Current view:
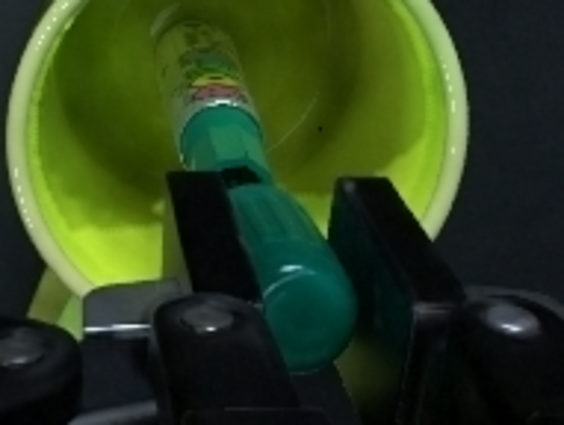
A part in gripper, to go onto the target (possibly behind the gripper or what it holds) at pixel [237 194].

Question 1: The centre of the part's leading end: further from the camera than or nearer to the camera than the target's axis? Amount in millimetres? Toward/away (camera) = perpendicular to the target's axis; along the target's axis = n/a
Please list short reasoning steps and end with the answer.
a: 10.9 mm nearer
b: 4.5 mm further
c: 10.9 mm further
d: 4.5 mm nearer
Leading end at (252, 244), target at (237, 194)
Gap along the axis ≈ 36.6 mm
Pushed straight on, it lands at (228, 169)
Its miss has a component of 26.0 px nearer to the camera
Scale that way ≈ 5.76 px/mm
Offset = 26.0 / 5.76 = 4.5 mm
Final answer: d
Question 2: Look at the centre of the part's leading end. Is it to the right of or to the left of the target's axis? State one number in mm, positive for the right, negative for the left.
-0.1
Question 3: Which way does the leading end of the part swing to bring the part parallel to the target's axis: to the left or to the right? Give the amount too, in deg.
right, 4°
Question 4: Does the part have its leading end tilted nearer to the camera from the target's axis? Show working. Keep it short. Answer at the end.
Leading end at (252, 244)
30 mm back along its center line: (293, 314)
If it were straight, that would be at (280, 332)
The difference has a component of 13.6 px nearer to the camera
At about 7.93 px/mm, that's 13.6 / 7.93 = 1.7 mm
Its back end leans asin(1.7 / 30) = 3° that way, so its leading end points further from the camera
Final answer: no
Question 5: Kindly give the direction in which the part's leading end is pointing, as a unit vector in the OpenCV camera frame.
[-0.03, -0.22, 0.97]
